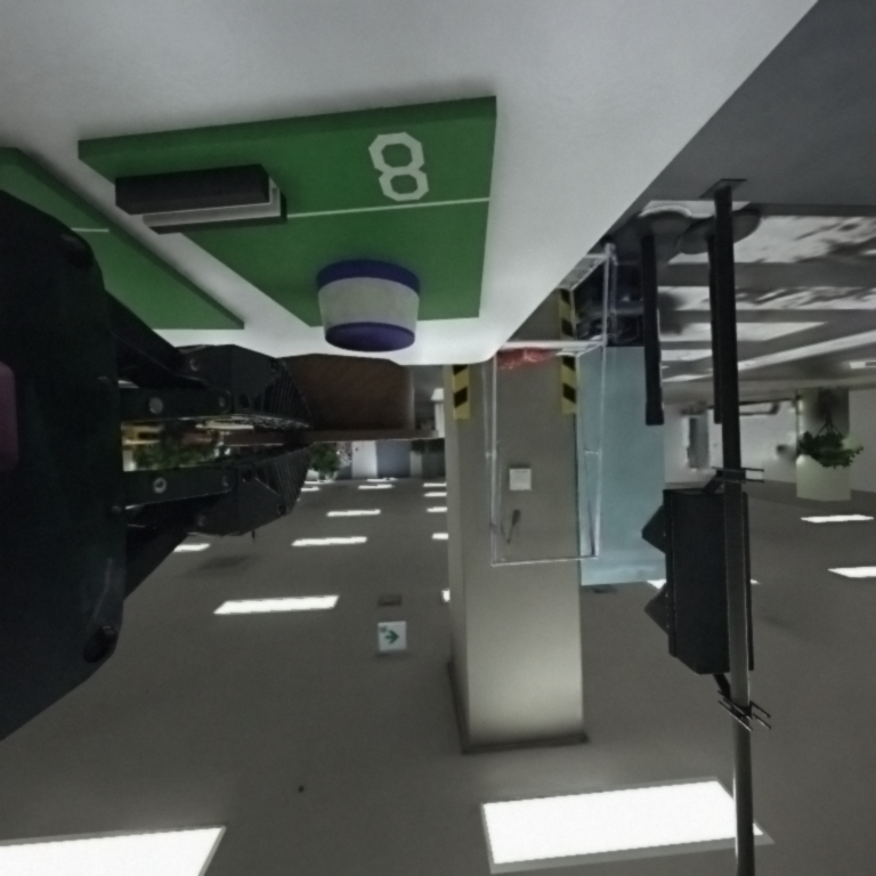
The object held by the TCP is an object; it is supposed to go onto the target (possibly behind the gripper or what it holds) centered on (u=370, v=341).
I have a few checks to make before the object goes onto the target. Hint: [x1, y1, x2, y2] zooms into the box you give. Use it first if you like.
[170, 240, 440, 510]
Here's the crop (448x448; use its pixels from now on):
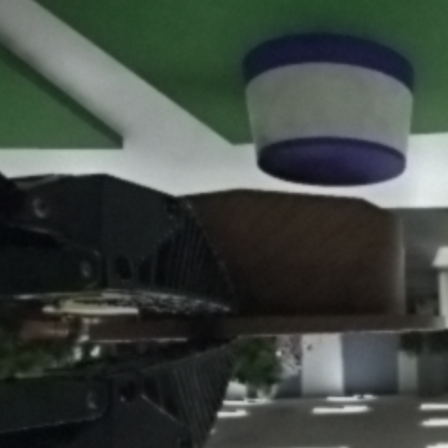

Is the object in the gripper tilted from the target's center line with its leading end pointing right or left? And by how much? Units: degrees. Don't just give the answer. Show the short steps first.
Leading end at [271, 219]
50 mm back along its center line: [275, 335]
If it were straight, that would be at [274, 335]
The difference has a component of 1.1 px right
At about 2.41 px/mm, that's 1.1 / 2.41 = 0.5 mm
Its rear end leans asin(0.5 / 50) = 1° that way, so its leading end points left
Answer: left, 1 degree

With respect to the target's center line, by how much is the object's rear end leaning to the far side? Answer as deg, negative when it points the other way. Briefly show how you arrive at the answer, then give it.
If it were straight, the object would be seen about 79° from end-on
It's seen about 79° from end-on
Its rear end leans 79 - 79 = 0°
Answer: 0
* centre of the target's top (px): [332, 168]
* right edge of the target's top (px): [405, 171]
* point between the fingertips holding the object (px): [219, 326]
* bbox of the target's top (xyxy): [257, 145, 405, 187]
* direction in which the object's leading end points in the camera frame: [-0.04, -1.00, 0.00]
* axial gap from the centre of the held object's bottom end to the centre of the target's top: 17.3 mm
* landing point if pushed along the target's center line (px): [270, 180]
